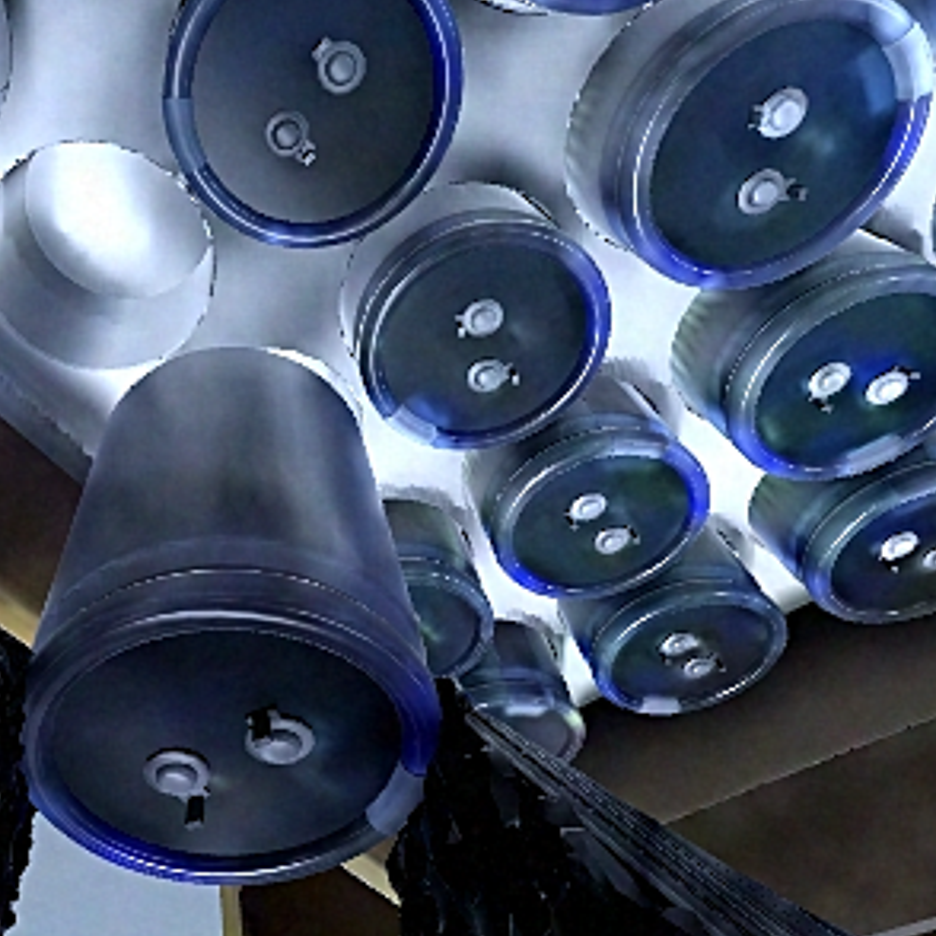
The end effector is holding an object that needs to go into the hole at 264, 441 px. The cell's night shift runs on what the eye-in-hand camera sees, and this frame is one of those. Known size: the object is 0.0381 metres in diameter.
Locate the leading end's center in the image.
(233, 466)
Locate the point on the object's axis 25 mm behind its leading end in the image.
(231, 579)
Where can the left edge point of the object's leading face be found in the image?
(101, 471)
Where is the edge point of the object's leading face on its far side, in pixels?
(238, 569)
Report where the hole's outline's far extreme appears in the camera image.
(266, 520)
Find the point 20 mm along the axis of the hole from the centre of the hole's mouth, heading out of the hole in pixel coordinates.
(268, 504)
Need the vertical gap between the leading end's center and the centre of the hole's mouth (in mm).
33
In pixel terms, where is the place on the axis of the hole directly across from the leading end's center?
(272, 556)
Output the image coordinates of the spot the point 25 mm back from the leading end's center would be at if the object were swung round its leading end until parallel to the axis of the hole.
(233, 589)
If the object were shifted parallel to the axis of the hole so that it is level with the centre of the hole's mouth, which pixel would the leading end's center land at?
(232, 361)
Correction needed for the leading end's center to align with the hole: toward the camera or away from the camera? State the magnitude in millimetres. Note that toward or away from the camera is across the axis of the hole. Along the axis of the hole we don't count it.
18 mm away
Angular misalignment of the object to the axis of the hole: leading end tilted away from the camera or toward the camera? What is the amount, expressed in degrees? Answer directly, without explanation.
4° away
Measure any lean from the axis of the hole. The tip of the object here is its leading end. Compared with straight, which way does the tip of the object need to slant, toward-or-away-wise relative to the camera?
Toward the camera
